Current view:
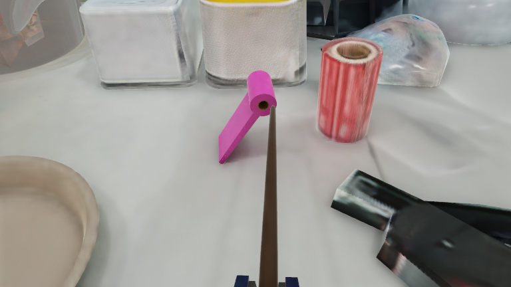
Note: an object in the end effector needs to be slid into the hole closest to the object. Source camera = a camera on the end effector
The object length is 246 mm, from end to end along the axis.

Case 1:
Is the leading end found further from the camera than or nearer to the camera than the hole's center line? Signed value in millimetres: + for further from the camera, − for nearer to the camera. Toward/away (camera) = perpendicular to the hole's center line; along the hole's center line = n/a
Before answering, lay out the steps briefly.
Leading end at (273, 107), hole at (263, 105)
Gap along the axis ≈ 10.4 mm
Pushed straight in, it lands at (271, 100)
Its miss has a component of 3.5 px nearer to the camera
Scale that way ≈ 1.07 px/mm
Offset = 3.5 / 1.07 = 3.3 mm
Final answer: -3.3

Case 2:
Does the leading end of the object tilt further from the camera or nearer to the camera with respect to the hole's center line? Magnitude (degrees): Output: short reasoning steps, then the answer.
Leading end at (273, 107)
50 mm back along its center line: (272, 138)
If it were straight, that would be at (282, 149)
The difference has a component of 11.4 px nearer to the camera
At about 1.18 px/mm, that's 11.4 / 1.18 = 9.7 mm
Its rear end leans asin(9.7 / 50) = 11° that way, so its leading end points further from the camera
Final answer: Further, 11 degrees

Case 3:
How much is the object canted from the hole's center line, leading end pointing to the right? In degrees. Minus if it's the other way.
6

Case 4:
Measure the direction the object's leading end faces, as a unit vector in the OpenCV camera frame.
[0.05, -0.49, 0.87]

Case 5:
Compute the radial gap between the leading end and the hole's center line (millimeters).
7.7 mm
